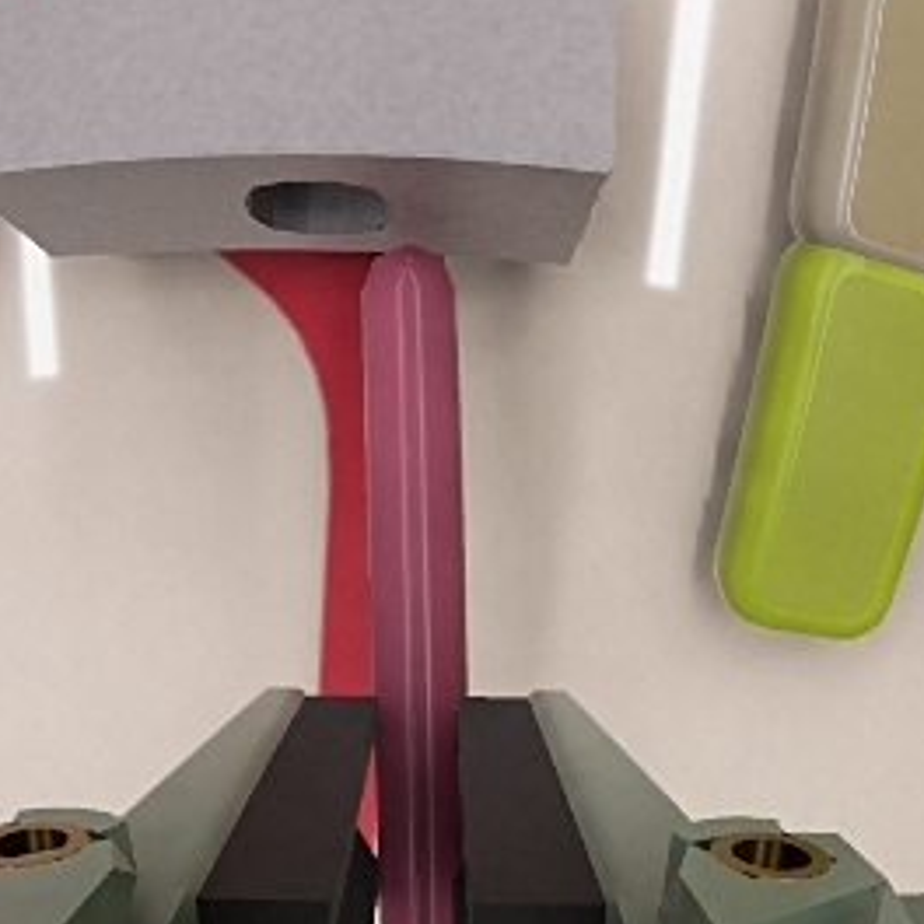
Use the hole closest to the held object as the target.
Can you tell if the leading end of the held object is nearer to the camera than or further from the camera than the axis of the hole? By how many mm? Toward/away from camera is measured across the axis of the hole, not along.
further, 2.7 mm

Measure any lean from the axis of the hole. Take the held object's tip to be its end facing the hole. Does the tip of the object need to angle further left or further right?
Further right

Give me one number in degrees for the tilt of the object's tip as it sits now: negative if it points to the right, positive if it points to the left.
+5°

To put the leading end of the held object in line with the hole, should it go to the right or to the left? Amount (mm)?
left, 9.7 mm

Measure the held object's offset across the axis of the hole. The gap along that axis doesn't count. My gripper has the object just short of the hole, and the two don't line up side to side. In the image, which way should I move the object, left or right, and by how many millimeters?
Left, 9.7 mm

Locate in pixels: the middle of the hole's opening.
(318, 209)

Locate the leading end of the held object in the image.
(407, 248)

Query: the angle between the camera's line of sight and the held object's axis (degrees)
68 degrees

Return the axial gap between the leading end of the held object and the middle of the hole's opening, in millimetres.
2.9 mm

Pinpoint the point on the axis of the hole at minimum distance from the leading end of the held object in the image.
(316, 233)

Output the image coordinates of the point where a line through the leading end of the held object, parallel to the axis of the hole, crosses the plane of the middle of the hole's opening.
(409, 224)
